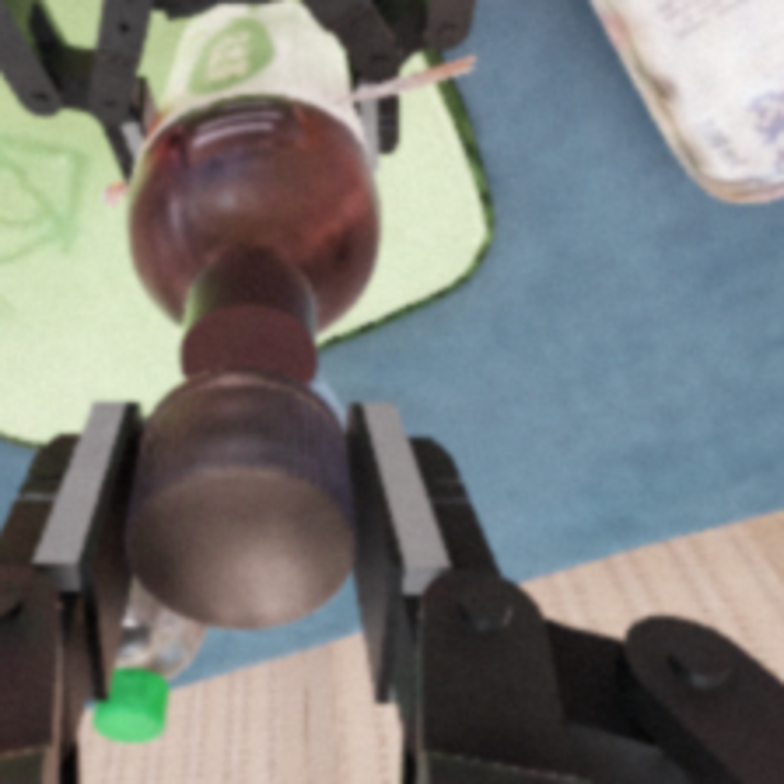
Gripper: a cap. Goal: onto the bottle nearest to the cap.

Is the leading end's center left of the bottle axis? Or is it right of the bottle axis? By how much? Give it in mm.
left, 0.2 mm

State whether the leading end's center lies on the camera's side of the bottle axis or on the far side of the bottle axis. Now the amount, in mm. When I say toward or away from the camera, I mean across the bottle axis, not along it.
camera's side, 7.0 mm

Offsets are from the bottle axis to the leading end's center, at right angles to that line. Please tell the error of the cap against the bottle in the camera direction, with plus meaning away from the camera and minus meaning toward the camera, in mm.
-7.0 mm

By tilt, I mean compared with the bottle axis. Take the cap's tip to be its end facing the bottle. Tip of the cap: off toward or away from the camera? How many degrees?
Away, 7°

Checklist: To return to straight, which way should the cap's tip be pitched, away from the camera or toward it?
The tip should be pitched 7° toward the camera.

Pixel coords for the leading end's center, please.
[243, 449]

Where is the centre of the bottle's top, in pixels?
[248, 361]

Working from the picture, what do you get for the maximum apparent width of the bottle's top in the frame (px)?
139 px

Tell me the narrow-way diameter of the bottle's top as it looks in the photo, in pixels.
108 px

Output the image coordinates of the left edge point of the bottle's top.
[178, 359]

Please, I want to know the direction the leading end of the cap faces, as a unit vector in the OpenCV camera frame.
[0.01, -0.49, 0.87]

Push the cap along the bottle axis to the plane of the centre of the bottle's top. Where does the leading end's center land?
[248, 333]

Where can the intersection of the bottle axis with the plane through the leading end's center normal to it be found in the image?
[243, 479]

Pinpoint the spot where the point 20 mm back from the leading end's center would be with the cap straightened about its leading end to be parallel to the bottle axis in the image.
[239, 553]
